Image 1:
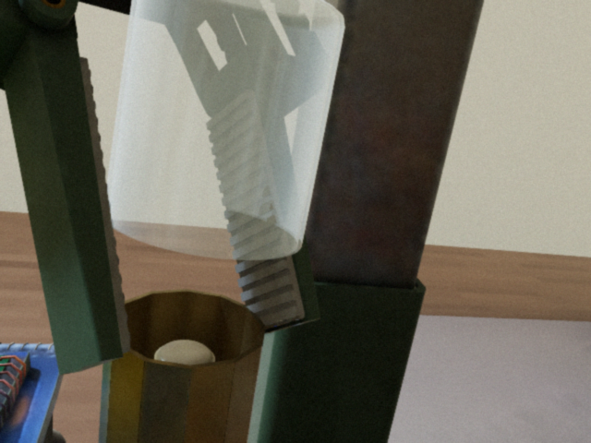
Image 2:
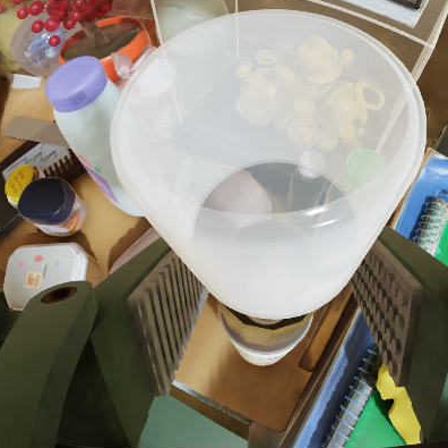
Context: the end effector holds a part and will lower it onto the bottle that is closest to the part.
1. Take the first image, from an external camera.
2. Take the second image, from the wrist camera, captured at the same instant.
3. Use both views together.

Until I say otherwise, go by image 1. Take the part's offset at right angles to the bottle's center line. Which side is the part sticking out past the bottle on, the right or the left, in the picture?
right

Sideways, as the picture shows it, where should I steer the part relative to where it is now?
Further left

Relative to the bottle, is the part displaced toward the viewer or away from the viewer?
Toward the viewer

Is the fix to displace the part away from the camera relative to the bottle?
Yes

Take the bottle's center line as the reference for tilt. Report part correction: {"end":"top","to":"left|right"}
{"end":"top","to":"left"}

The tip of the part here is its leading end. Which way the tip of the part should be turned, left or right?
It should be turned to the right.

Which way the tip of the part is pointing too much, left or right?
It points too much to the left.

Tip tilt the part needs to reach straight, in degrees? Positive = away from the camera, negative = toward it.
+4°

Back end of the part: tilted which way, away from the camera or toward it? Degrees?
Away from the camera, 4°
